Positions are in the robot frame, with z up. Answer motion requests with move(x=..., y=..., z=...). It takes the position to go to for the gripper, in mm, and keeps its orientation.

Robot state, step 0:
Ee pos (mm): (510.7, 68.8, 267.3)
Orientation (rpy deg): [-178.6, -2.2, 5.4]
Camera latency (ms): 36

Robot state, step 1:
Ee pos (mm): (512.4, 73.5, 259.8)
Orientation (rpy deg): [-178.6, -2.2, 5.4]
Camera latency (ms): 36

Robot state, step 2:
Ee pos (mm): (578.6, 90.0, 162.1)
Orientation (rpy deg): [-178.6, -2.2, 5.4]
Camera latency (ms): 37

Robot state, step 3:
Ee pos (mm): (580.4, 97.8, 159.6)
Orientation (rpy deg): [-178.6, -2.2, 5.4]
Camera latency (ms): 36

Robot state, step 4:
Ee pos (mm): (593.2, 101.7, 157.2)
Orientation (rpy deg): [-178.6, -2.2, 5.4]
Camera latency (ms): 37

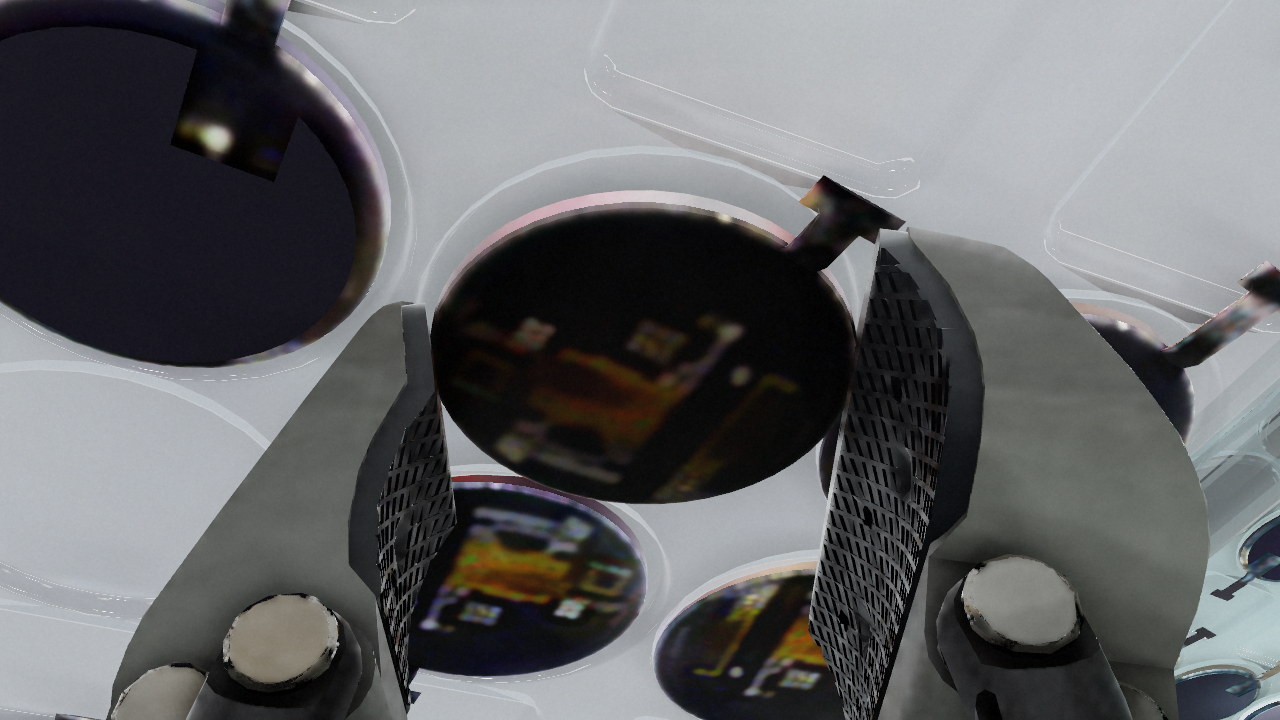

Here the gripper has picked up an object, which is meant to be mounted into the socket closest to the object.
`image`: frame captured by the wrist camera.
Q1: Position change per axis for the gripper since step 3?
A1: (12.8, 3.9, -2.4)
